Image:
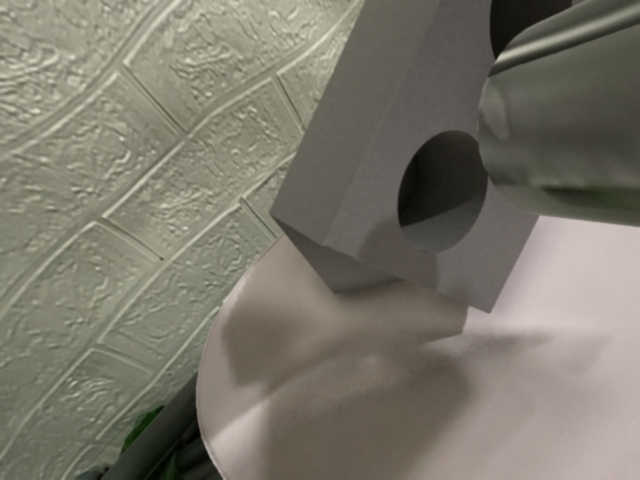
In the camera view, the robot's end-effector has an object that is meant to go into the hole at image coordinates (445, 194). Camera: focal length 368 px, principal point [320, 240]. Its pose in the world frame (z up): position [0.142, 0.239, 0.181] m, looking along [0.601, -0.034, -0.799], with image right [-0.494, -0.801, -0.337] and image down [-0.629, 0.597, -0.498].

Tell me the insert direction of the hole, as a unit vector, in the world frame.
[0.92, 0.19, -0.36]

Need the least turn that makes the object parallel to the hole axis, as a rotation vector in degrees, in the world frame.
[4, -14, 4]

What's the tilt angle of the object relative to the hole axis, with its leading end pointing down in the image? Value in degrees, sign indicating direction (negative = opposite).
7

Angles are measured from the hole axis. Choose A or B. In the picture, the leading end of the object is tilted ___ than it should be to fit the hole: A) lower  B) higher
A

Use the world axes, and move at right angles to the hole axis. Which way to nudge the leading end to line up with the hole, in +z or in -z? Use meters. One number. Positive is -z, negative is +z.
0.020

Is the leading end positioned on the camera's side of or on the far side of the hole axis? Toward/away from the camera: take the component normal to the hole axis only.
Camera's side

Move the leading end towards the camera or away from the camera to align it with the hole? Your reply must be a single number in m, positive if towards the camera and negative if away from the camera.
-0.013

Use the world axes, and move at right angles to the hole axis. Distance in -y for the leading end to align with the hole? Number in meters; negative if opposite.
-0.002

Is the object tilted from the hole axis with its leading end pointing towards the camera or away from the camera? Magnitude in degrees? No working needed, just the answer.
Away, 13 degrees

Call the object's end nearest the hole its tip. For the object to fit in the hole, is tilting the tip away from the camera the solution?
No

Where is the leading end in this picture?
[553, 122]

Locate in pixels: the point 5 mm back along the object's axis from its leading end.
[582, 117]

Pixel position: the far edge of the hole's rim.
[485, 197]

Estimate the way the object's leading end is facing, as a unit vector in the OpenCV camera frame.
[-0.29, -0.17, 0.94]

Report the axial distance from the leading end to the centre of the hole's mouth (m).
0.030 m

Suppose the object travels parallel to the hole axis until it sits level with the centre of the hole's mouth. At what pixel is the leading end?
[424, 119]

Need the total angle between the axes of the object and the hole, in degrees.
15 degrees
